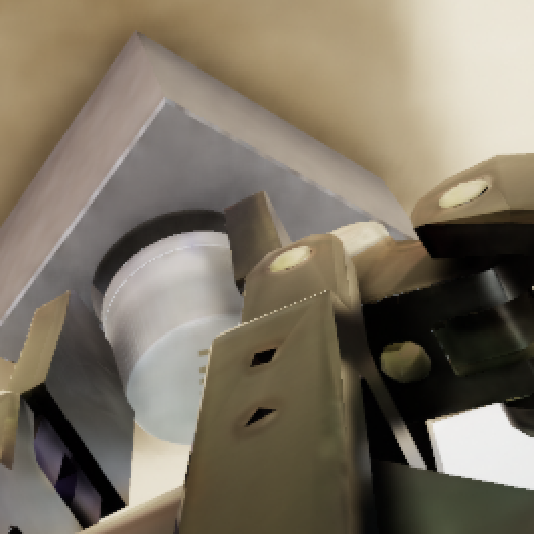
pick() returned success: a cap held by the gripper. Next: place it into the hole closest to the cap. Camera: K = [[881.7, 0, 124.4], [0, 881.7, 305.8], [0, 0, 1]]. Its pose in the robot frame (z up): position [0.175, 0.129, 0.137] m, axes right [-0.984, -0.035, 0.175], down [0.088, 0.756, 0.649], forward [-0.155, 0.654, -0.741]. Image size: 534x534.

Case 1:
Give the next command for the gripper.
Swing the cap's back end 3° further from the camera, pivoting on its leading end. Move the cap 1 mm nearer to the camera. Then guide it straight in.

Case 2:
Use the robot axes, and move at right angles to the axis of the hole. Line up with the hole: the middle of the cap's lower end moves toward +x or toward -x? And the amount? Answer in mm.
+x, 1 mm

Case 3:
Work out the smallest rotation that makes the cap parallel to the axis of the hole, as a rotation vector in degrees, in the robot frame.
[-3, -1, 0]

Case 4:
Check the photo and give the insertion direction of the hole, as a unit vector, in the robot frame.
[0.00, 0.00, -1.00]
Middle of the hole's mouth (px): (178, 282)
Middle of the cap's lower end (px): (187, 304)
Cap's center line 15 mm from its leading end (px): (206, 358)
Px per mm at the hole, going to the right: 5.4
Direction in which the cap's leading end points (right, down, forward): [-0.15, -0.61, 0.78]
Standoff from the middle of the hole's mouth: 5 mm
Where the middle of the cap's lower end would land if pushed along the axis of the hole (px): (181, 286)
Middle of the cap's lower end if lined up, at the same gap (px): (184, 300)
